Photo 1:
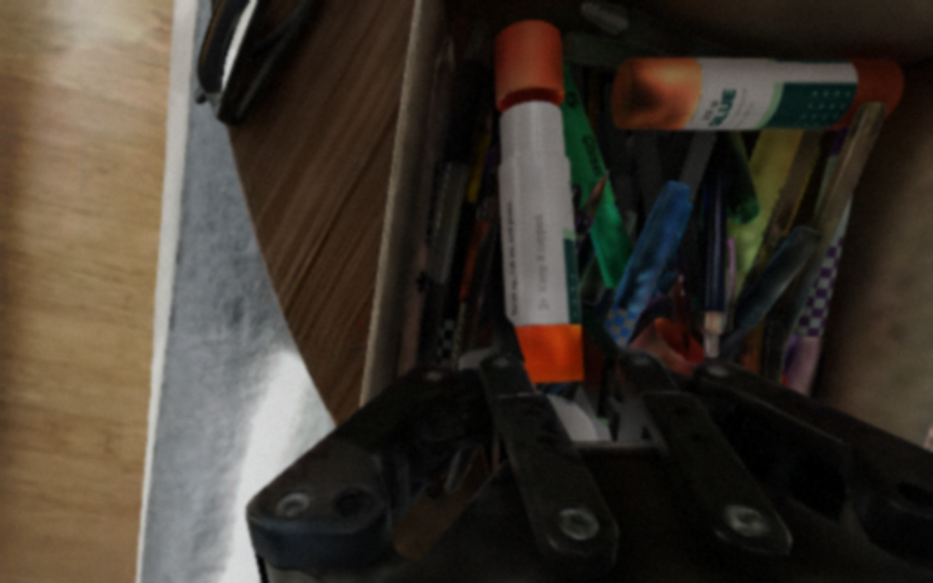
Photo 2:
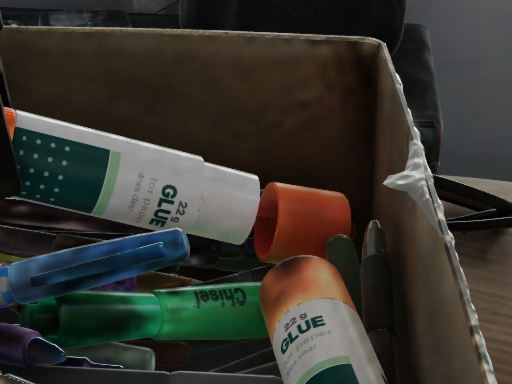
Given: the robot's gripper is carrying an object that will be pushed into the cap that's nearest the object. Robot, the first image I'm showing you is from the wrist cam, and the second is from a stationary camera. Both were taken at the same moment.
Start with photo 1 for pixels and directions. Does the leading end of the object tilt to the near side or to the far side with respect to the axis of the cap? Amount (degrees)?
6° to the far side
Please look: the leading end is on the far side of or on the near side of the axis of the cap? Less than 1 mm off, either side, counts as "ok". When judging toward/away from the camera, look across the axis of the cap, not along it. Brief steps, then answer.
Photo 1: leading end at (530, 118), cap at (529, 102)
Photo 2: leading end at (246, 209), cap at (266, 221)
Let g be the gap along the axis, d the offset away from photo 1's camera, and s the offset to the right in photo 1
s ≈ 0.0 mm
In photo 1 it looks 5.6 mm out along the axis: 0.91 g + 0.42 d = 5.6
In photo 2 it looks -3.0 mm across the axis (down is positive): 0.96 d + 0.27 s = -3.0
Solving: g = 7.6 mm, d = -3.1 mm
So: near side
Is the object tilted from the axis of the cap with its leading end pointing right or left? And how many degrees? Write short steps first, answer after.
Leading end at (530, 118)
50 mm back along its center line: (538, 245)
If it were straight, that would be at (536, 248)
The difference has a component of 2.4 px right
At about 2.72 px/mm, that's 2.4 / 2.72 = 0.9 mm
Its tail end leans asin(0.9 / 50) = 1° that way, so its leading end points left
So: 1° left
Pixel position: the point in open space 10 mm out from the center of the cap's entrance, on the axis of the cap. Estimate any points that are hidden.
(530, 127)
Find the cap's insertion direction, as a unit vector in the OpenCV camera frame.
[-0.04, -1.00, 0.04]
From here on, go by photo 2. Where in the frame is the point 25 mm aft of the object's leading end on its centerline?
(173, 192)
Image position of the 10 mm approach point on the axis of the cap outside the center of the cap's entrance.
(236, 217)
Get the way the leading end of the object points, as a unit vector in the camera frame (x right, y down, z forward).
[0.92, 0.23, 0.32]
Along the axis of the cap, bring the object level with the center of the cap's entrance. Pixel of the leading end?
(268, 212)
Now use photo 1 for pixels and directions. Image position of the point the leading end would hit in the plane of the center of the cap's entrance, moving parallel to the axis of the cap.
(529, 99)
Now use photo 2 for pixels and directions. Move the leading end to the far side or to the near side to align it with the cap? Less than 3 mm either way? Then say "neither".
neither
